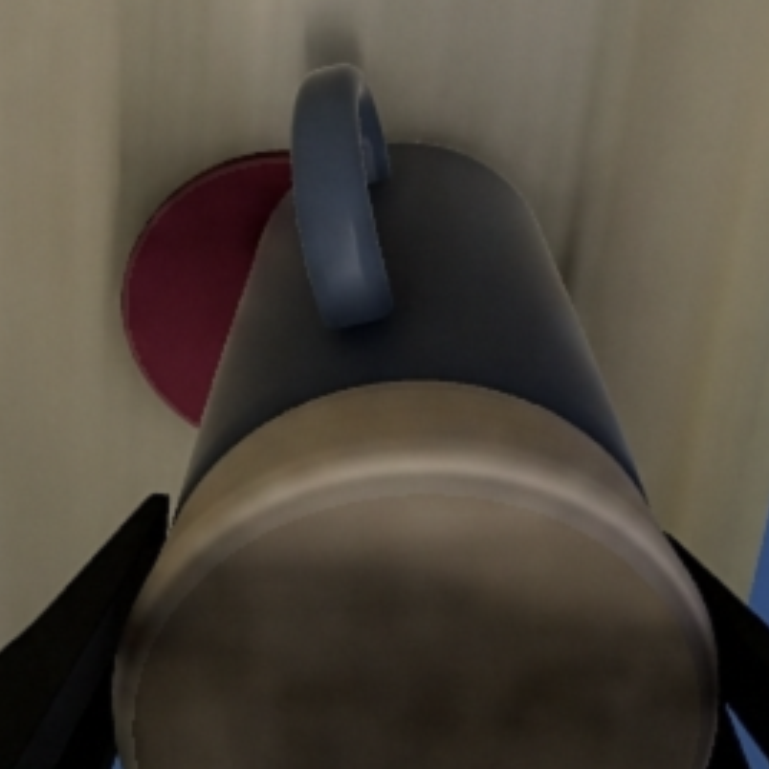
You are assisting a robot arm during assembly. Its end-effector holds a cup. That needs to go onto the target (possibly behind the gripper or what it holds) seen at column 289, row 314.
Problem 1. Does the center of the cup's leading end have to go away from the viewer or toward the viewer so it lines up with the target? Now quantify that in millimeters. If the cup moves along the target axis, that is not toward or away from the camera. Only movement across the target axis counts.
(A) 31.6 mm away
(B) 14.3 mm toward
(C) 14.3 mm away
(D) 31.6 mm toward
C

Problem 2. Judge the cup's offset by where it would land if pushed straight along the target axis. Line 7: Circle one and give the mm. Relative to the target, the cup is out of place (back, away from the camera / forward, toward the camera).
Forward, toward the camera, 14.3 mm

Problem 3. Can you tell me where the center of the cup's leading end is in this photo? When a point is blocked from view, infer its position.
(401, 280)

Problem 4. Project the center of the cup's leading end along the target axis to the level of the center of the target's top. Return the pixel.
(401, 276)

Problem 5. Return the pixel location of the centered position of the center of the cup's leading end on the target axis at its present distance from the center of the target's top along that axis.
(288, 318)

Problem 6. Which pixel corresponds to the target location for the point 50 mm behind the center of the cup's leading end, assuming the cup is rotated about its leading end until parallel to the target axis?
(407, 415)
